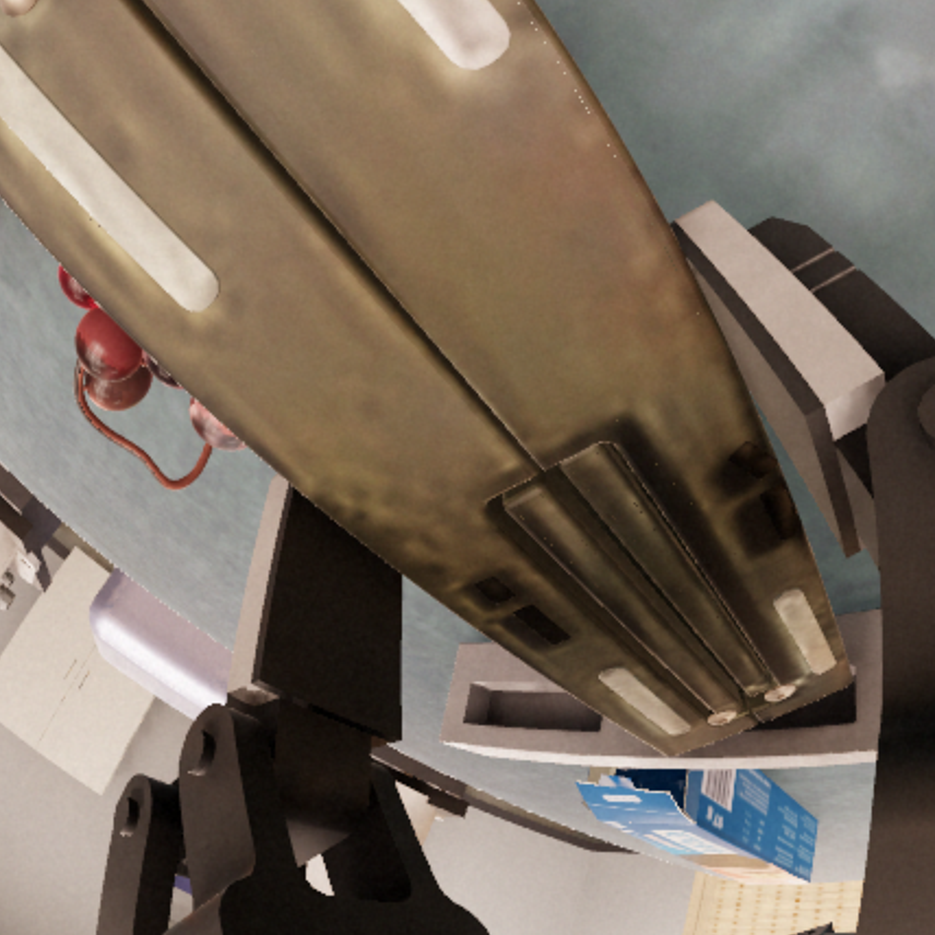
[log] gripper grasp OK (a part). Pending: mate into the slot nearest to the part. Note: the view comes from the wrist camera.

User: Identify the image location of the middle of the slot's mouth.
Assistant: (757, 702)
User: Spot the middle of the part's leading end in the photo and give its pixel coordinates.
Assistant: (753, 700)
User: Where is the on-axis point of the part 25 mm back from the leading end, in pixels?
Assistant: (728, 670)
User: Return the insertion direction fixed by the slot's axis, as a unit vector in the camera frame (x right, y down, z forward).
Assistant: [0.53, 0.54, 0.65]
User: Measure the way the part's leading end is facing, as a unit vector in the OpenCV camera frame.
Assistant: [0.52, 0.62, 0.59]
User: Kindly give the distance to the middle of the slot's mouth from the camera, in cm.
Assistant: 17.5 cm
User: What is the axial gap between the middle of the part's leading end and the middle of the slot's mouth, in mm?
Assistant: 3
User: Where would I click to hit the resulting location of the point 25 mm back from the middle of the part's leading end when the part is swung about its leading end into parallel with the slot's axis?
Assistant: (728, 679)
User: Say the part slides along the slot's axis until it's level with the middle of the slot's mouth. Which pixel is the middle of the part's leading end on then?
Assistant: (756, 702)
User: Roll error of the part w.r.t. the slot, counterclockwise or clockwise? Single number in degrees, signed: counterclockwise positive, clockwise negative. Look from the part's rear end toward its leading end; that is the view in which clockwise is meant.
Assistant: +20
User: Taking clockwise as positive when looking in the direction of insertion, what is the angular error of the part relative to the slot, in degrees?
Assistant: -20°
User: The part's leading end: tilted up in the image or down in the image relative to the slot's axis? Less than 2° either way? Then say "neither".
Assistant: down
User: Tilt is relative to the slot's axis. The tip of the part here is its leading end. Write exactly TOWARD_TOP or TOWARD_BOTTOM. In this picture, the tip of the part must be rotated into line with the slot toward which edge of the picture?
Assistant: TOWARD_TOP
